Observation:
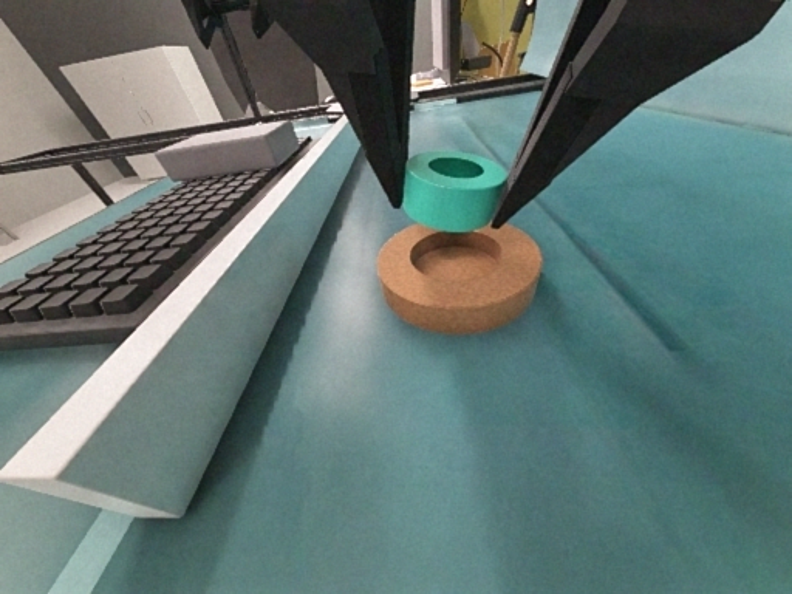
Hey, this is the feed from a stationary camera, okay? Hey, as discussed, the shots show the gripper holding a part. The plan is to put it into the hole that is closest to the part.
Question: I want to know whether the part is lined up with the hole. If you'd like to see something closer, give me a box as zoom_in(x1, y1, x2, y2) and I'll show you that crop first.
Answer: zoom_in(350, 150, 560, 360)
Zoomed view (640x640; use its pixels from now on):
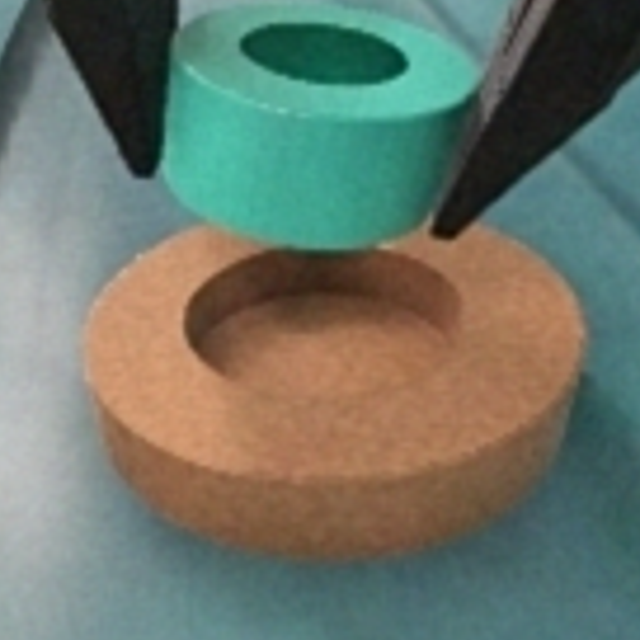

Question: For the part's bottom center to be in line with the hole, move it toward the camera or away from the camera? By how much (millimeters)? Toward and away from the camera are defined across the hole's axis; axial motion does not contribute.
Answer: Toward, 5.5 mm

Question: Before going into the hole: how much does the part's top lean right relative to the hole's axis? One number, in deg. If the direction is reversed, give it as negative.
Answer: 11

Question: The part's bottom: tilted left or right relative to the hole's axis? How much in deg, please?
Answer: Left, 11°

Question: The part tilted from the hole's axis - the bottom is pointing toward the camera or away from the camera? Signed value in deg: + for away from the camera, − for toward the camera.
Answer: 2

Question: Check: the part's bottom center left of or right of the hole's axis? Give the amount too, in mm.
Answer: Left, 3.4 mm

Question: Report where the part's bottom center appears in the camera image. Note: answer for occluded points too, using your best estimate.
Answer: (298, 177)

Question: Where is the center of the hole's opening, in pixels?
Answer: (319, 310)

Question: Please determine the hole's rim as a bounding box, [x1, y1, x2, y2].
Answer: [182, 242, 465, 397]

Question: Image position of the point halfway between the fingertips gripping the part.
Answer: (302, 149)

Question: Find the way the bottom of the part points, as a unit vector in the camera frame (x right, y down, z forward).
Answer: [-0.06, 0.70, 0.71]

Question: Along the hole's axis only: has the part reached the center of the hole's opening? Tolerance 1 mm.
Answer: No

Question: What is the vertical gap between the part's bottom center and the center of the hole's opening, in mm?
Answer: 21.4 mm

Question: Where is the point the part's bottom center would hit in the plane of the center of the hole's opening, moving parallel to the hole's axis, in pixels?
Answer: (299, 293)
